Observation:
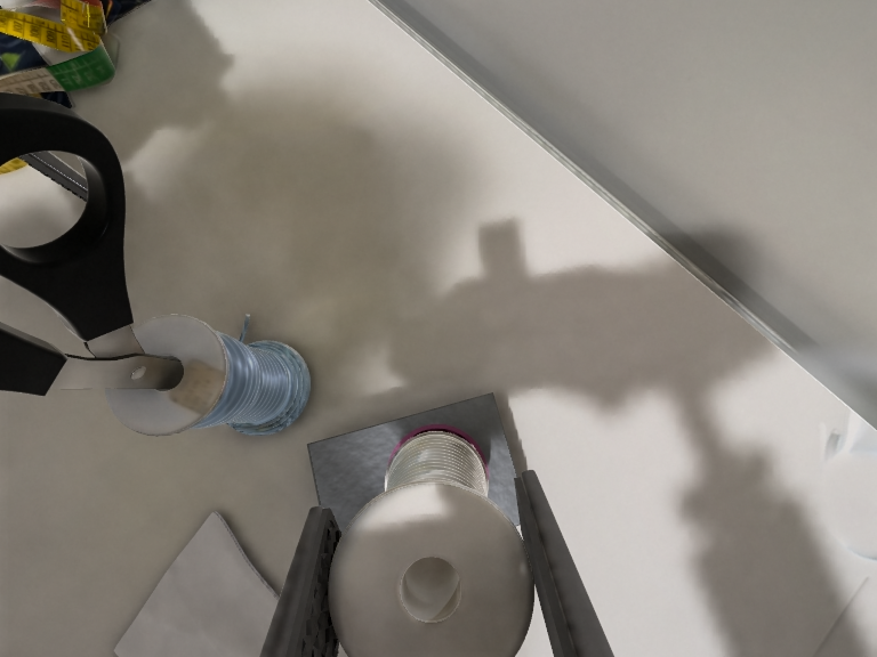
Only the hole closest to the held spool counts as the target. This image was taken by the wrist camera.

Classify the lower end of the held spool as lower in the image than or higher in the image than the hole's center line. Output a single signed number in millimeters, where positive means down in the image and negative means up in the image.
-1

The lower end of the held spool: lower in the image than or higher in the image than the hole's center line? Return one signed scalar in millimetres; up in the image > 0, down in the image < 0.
1

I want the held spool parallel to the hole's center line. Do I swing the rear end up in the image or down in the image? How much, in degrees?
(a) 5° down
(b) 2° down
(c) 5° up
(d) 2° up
c

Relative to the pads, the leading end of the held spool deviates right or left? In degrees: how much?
left, 3°

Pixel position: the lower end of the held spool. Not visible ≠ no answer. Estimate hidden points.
(436, 483)

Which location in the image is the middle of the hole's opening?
(437, 476)

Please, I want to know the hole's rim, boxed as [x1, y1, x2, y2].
[390, 428, 484, 527]

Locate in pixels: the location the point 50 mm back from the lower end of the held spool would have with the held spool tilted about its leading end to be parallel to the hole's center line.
(436, 506)

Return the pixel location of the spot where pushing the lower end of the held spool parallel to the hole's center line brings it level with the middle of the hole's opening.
(436, 475)
